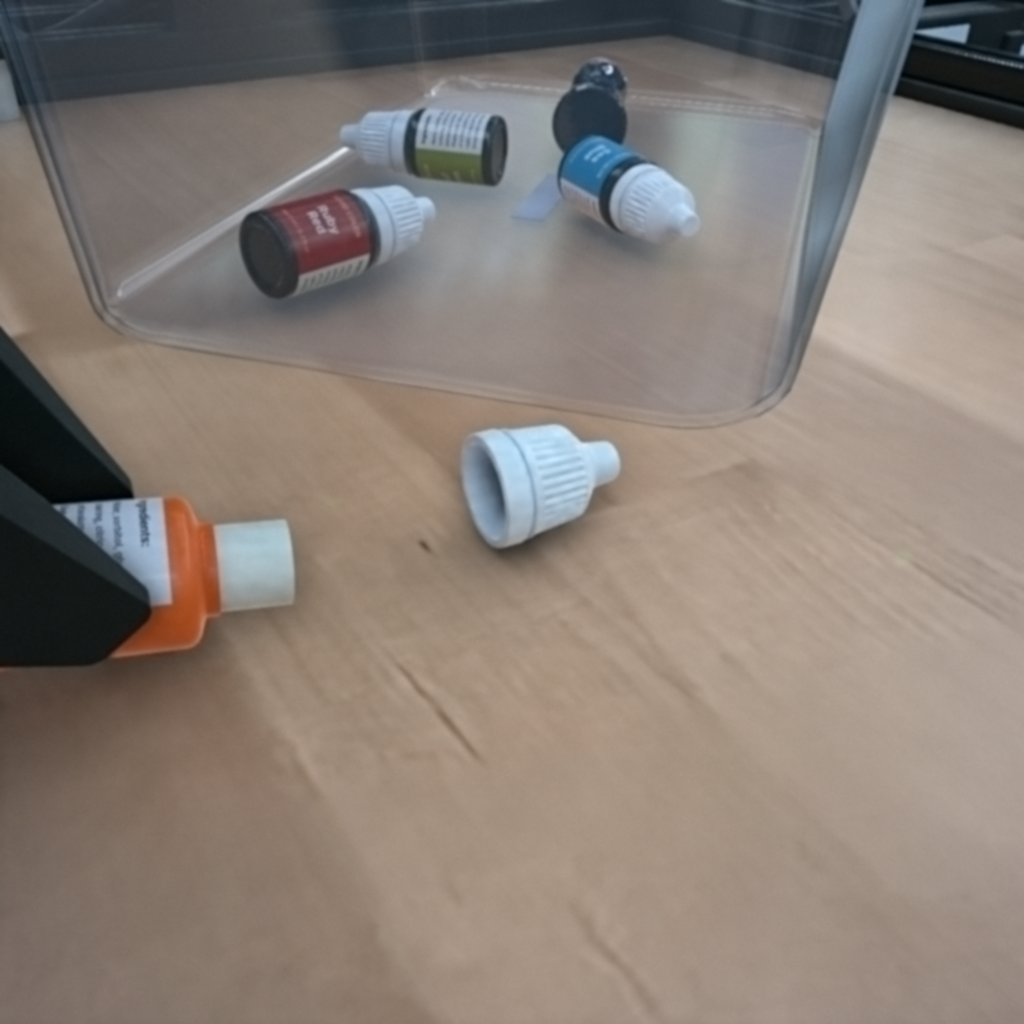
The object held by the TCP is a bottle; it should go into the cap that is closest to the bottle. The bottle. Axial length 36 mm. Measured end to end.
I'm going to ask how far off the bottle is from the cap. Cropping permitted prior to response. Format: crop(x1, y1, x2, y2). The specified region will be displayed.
crop(100, 230, 680, 810)
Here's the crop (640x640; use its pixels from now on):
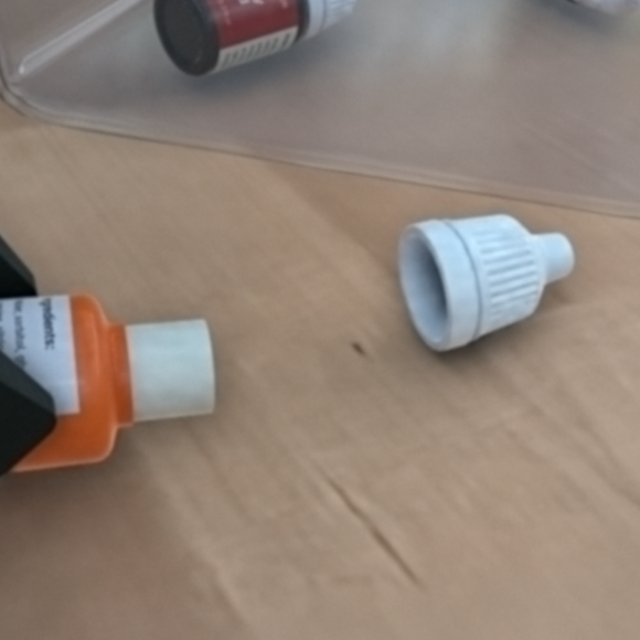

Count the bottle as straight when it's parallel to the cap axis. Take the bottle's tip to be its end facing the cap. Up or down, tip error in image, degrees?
Down 9.0°

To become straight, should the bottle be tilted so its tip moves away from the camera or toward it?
It should be tilted so its tip moves away from the camera.

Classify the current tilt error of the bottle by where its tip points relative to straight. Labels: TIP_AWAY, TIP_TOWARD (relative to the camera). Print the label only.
TIP_TOWARD

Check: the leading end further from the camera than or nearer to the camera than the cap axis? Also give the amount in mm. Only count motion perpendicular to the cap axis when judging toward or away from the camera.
nearer, 7.6 mm

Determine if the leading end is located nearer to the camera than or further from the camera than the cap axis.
nearer
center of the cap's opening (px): (423, 288)
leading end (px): (207, 366)
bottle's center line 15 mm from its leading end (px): (71, 379)
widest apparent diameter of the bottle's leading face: 93 px
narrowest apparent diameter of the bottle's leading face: 11 px
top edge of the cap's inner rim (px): (410, 235)
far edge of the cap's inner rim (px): (405, 293)
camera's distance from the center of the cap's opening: 15.0 cm
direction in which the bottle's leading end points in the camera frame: [0.94, -0.08, 0.32]
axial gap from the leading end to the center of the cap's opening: 31.1 mm
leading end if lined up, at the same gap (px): (191, 346)
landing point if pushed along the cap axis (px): (449, 303)
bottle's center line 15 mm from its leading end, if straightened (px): (75, 400)
